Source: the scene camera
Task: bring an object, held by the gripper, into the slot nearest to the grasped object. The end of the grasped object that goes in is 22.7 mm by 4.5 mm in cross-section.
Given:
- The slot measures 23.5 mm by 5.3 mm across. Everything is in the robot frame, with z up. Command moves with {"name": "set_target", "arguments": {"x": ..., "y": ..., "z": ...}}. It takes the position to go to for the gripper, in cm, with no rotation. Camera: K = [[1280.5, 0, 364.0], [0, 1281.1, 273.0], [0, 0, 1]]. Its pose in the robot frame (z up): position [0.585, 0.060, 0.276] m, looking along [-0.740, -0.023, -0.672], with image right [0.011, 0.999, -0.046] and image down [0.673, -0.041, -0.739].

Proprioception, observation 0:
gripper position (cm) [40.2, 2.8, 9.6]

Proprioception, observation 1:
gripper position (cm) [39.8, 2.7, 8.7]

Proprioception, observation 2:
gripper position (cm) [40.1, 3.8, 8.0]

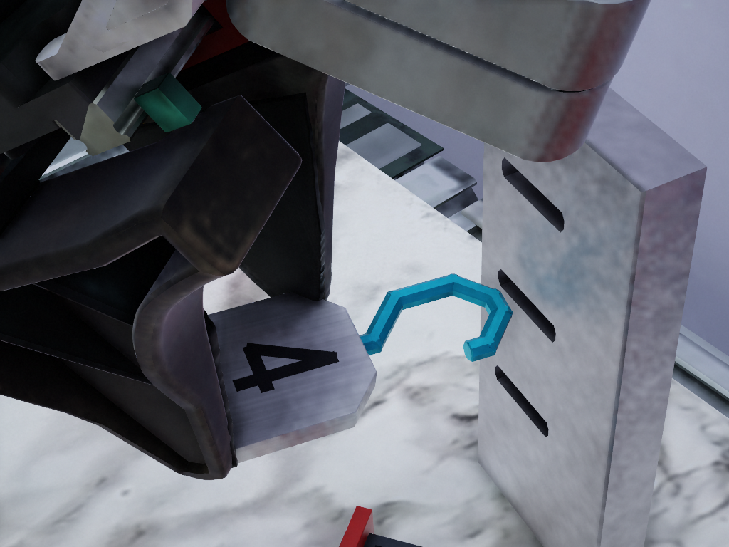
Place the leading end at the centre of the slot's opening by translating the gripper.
{"name": "set_target", "arguments": {"x": 40.0, "y": 4.3, "z": 7.9}}

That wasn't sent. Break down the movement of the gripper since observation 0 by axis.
[-0.1, 1.0, -1.6]
